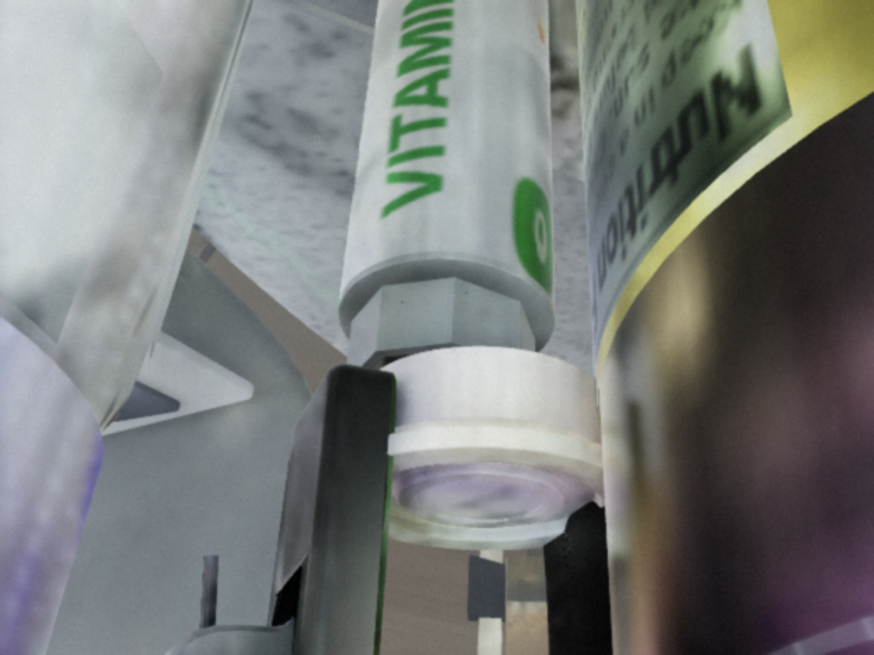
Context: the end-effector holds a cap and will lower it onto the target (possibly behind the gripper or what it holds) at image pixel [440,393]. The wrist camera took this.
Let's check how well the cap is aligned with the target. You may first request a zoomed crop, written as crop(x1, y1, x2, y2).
crop(290, 135, 810, 655)
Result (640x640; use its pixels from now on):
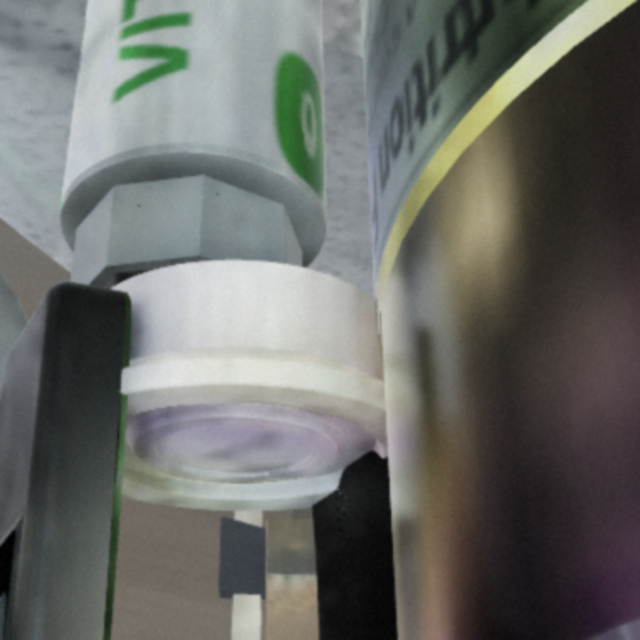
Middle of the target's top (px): (185, 318)
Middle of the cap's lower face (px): (235, 327)
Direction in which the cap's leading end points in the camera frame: [0.02, -0.87, 0.50]
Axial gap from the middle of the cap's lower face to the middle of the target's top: 2.9 mm
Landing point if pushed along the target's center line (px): (236, 301)
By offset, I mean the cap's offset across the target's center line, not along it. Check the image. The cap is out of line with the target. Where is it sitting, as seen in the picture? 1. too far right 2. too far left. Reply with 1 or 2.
1
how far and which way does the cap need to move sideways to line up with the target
4.9 mm left
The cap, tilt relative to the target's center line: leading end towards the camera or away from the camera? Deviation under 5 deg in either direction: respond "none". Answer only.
none
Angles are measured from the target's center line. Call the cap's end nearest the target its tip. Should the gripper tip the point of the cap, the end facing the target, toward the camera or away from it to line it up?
Away from it
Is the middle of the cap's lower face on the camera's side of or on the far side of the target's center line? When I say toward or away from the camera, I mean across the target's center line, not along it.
Camera's side
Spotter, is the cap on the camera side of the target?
Yes
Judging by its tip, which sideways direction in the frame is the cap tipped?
Left
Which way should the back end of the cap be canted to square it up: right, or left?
It should be canted left.
